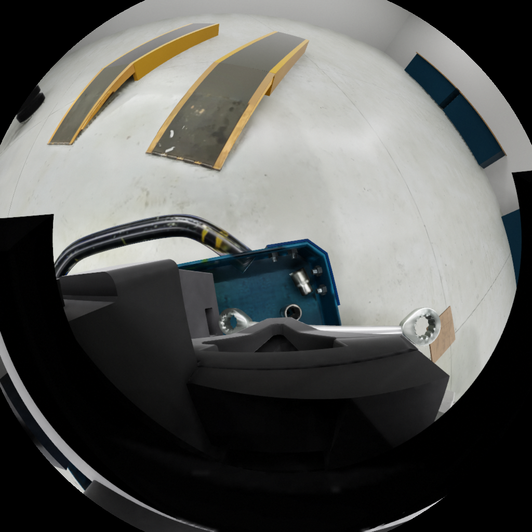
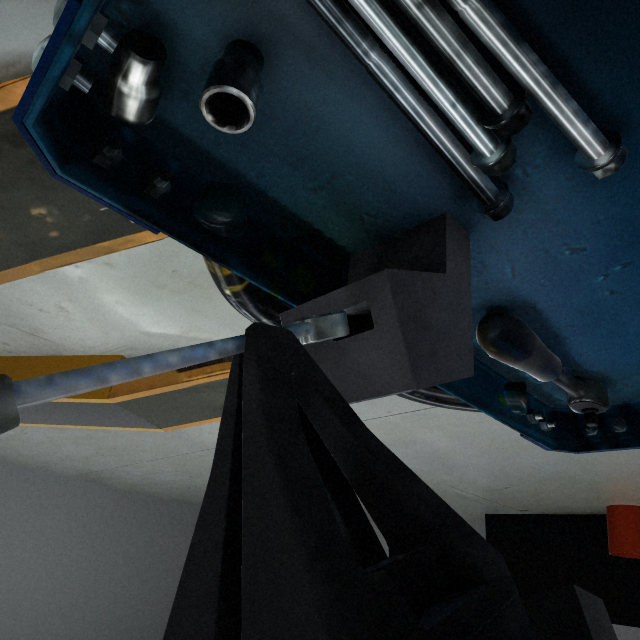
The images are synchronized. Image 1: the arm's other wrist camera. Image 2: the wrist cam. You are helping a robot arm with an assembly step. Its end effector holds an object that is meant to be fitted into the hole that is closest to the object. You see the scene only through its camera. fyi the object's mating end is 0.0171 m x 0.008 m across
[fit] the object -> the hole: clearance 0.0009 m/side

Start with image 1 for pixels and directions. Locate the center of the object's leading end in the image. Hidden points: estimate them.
(221,320)
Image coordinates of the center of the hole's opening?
(211,322)
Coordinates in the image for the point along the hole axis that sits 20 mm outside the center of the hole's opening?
(238,318)
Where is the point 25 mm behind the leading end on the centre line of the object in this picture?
(256,324)
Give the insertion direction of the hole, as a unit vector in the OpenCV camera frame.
[-0.94, 0.22, 0.25]
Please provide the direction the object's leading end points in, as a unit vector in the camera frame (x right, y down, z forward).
[-0.92, 0.04, 0.40]
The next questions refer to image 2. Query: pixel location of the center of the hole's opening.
(350,322)
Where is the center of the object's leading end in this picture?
(334,323)
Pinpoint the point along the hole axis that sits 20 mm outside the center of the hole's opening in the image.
(310,323)
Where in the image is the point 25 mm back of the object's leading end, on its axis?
(293,333)
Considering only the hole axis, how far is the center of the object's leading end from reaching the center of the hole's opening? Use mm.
8.4 mm
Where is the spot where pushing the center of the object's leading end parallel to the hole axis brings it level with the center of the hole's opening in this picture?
(349,323)
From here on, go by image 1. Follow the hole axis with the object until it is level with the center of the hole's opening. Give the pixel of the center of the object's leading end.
(210,321)
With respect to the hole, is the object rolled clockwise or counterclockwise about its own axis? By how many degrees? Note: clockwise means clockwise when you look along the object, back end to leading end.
7.7° clockwise
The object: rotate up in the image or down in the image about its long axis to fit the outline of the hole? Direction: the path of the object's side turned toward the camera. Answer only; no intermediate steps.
Down
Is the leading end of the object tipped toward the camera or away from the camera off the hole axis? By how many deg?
6.7° away
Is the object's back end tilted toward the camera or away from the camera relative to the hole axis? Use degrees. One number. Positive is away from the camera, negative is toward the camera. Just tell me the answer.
-6.7
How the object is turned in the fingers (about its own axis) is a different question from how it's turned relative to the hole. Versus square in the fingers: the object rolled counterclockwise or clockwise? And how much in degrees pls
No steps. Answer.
20.5° clockwise
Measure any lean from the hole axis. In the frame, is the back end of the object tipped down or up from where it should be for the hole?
down
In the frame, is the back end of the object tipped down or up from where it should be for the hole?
down
